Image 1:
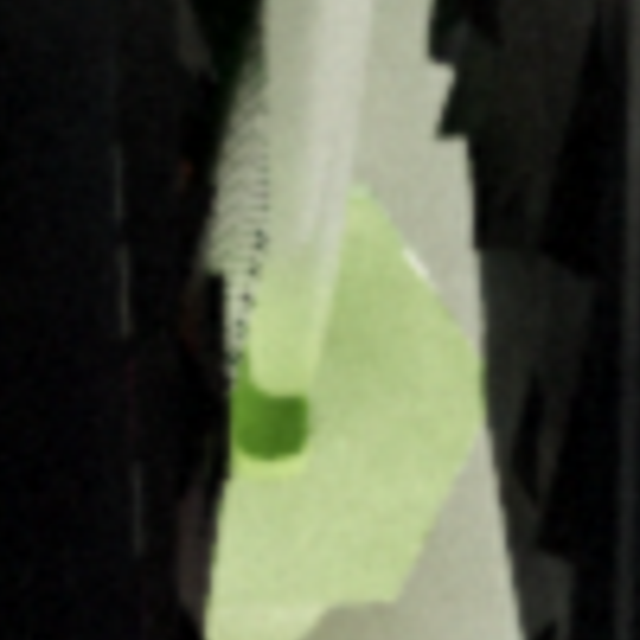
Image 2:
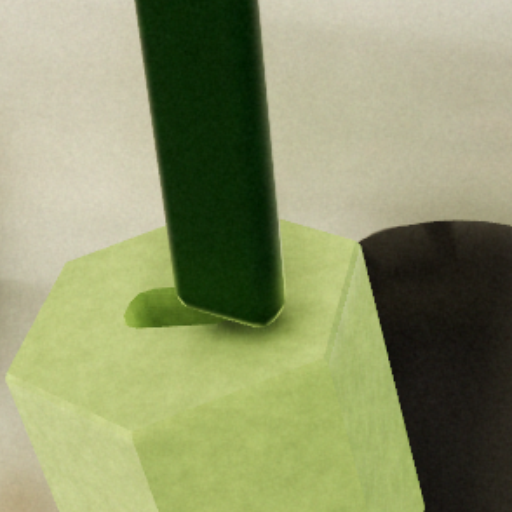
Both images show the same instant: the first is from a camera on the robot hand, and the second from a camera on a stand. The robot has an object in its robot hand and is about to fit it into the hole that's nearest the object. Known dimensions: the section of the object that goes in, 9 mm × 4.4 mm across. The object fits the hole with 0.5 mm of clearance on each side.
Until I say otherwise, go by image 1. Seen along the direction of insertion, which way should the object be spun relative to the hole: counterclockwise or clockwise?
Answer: It should be spun counterclockwise.

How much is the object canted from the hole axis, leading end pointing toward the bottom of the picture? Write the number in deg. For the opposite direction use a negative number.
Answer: 9

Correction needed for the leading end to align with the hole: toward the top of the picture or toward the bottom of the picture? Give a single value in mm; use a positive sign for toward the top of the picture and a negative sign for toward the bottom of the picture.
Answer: -5.0

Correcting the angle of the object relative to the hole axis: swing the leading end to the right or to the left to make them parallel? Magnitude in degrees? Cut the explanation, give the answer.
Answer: 0°

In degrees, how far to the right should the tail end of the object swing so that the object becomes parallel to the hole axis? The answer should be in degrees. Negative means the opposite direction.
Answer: 0
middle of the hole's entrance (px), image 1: (267, 405)
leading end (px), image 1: (291, 331)
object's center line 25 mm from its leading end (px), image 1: (293, 292)
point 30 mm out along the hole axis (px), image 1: (261, 448)
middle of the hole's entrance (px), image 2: (183, 305)
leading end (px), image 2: (232, 308)
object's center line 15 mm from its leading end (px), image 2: (213, 149)
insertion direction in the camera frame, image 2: [0.26, 0.83, 0.49]
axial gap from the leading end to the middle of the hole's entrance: 0.9 mm
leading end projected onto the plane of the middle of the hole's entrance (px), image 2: (234, 316)
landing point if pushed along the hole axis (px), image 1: (291, 330)

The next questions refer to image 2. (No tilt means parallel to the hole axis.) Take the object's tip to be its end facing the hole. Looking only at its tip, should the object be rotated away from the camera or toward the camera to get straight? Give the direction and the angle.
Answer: Toward the camera, 5°
